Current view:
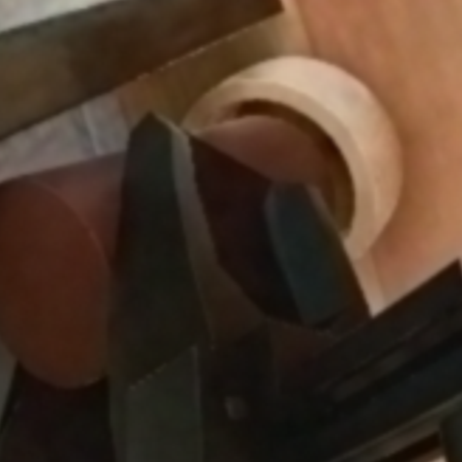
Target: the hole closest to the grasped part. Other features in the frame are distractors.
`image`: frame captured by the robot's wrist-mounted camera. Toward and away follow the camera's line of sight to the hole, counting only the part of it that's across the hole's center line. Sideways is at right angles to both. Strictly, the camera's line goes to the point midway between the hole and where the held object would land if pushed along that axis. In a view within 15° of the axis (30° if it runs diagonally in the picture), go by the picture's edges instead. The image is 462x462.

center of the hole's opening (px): (267, 189)
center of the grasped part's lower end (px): (266, 194)
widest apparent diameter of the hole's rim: 184 px
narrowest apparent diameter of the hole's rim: 150 px
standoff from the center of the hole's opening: 5.9 mm
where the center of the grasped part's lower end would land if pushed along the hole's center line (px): (281, 181)

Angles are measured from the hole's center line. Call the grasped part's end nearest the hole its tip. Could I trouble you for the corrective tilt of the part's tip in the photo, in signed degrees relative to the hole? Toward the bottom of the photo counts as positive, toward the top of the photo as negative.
-10°

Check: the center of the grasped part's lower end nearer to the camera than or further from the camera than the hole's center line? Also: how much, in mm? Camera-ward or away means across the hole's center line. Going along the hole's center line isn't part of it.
3.3 mm nearer

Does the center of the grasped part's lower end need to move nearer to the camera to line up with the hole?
no
